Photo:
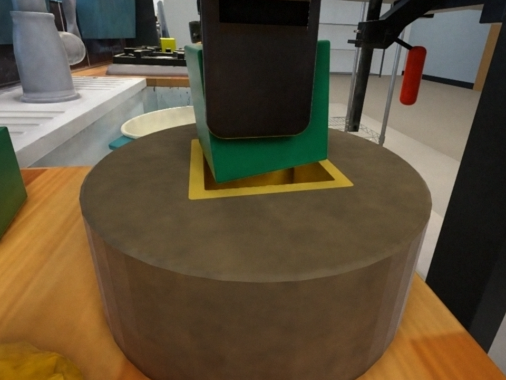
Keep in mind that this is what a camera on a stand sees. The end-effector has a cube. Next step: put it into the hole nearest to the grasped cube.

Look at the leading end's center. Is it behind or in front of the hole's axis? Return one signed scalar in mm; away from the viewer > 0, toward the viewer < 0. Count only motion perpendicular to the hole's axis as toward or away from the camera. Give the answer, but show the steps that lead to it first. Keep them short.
Leading end at (257, 150), hole at (260, 158)
Gap along the axis ≈ 1.7 mm
Pushed straight in, it lands at (257, 156)
Its miss has a component of 2.2 px away from the viewer
Scale that way ≈ 1.36 px/mm
Offset = 2.2 / 1.36 = 1.6 mm
Final answer: 1.6

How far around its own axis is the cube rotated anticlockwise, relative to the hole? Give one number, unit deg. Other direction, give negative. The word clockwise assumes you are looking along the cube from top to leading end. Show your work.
Across its leading end, its midline runs from (206, 160) to (303, 142)
Matched to the hole, that would run from (205, 158) to (305, 144)
So it's rolled about 7° anticlockwise
Final answer: 7

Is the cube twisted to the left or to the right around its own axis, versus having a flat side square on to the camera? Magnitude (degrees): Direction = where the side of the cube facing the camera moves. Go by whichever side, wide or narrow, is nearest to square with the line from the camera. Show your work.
Across its leading end, its midline runs from (206, 160) to (303, 142)
Square to the camera, that would run from (206, 154) to (307, 147)
So it's rolled about 17° to the right
Final answer: 17° right
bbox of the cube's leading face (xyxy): [198, 128, 328, 185]
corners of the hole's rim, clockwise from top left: (202, 142), (296, 138), (336, 180), (204, 190)
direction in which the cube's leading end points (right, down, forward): [0.05, 0.92, 0.38]
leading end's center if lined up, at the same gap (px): (260, 153)
